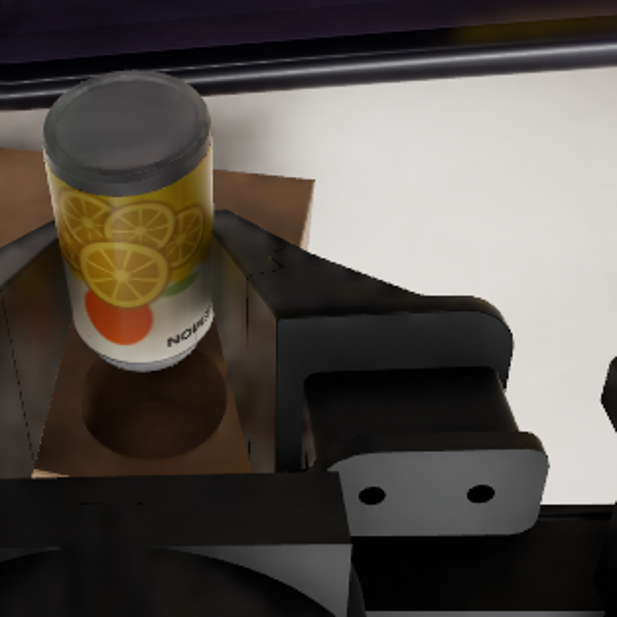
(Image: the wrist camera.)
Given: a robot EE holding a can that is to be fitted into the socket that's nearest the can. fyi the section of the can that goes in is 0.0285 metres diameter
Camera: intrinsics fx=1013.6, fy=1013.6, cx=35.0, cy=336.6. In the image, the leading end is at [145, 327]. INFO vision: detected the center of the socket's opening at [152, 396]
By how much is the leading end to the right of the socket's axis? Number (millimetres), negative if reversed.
0
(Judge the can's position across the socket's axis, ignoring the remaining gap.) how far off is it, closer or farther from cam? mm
closer, 4 mm
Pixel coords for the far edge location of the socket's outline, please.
[147, 338]
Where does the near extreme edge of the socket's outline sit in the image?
[157, 459]
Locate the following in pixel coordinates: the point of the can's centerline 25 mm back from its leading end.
[136, 240]
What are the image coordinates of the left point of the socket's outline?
[78, 401]
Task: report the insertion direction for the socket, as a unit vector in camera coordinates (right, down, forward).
[0.13, 0.63, 0.77]
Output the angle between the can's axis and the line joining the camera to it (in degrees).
40
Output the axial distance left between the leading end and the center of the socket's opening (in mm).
30
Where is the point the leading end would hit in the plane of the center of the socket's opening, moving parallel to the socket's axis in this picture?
[151, 410]
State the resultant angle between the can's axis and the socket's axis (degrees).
1
